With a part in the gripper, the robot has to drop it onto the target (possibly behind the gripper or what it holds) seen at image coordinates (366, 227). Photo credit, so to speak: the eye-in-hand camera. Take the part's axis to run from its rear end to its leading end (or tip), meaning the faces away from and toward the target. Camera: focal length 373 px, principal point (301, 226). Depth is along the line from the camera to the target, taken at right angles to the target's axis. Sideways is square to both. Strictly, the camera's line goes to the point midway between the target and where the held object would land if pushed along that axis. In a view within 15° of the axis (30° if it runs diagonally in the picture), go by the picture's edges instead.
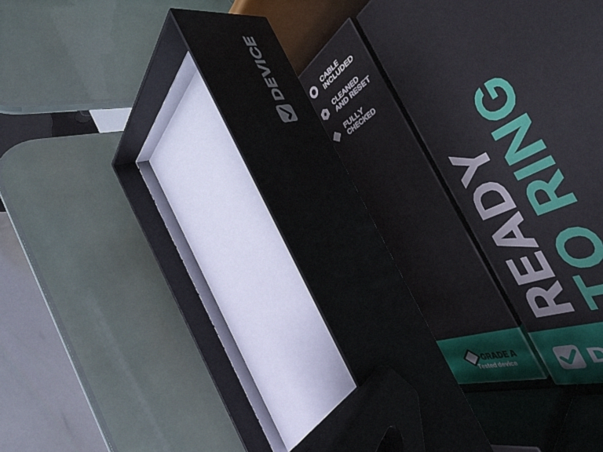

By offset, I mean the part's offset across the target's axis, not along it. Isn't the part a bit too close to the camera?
Yes

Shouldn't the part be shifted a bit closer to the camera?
No

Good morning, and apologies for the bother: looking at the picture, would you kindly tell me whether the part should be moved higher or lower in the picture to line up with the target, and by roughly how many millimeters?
Higher, by 12.2 mm
